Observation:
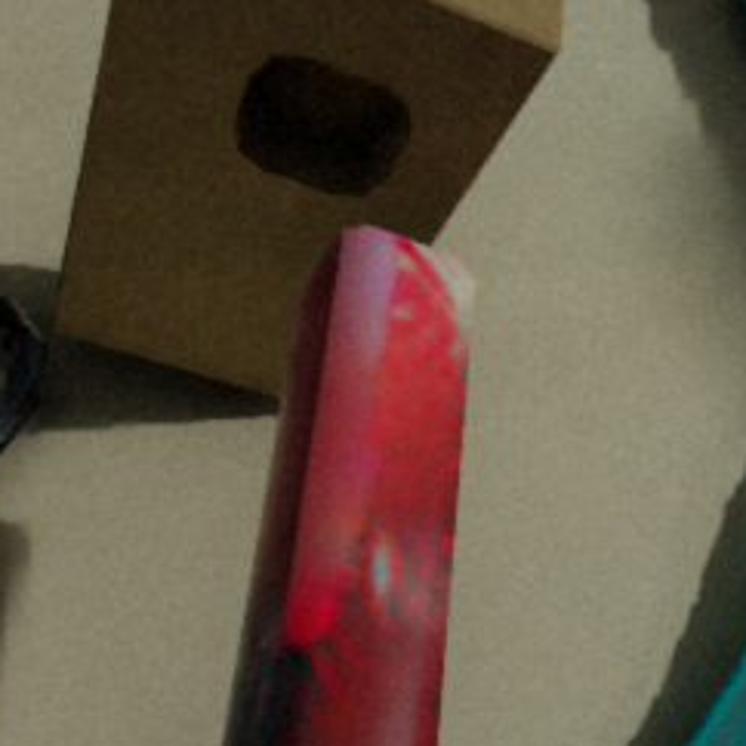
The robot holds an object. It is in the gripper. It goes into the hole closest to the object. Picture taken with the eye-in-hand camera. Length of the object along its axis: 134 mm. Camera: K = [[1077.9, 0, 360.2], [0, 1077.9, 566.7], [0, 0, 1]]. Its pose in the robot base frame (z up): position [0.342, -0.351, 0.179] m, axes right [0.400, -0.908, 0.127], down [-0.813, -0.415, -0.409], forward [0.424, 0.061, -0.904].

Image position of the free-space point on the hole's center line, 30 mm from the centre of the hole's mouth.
(292, 305)
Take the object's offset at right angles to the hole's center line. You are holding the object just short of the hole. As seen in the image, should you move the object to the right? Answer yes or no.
No
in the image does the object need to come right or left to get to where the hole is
left
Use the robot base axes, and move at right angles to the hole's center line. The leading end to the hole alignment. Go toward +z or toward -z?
+z
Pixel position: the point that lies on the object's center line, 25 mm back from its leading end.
(371, 424)
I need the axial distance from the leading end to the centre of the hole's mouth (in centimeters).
1.75
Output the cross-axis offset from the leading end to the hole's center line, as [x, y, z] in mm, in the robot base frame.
[-3.7, 11.5, 5.0]
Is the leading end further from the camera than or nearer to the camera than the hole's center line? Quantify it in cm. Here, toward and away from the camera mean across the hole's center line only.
0.52 cm further
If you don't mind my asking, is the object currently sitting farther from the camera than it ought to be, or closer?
farther
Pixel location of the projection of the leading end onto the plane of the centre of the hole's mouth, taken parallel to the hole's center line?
(402, 173)
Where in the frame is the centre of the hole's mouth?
(321, 130)
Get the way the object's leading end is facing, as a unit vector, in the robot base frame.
[0.95, 0.30, -0.02]
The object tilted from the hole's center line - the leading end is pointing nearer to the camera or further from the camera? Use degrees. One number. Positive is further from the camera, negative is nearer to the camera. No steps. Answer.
+1
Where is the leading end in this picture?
(390, 270)
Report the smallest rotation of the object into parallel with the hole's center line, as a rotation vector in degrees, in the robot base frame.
[0, -1, 0]
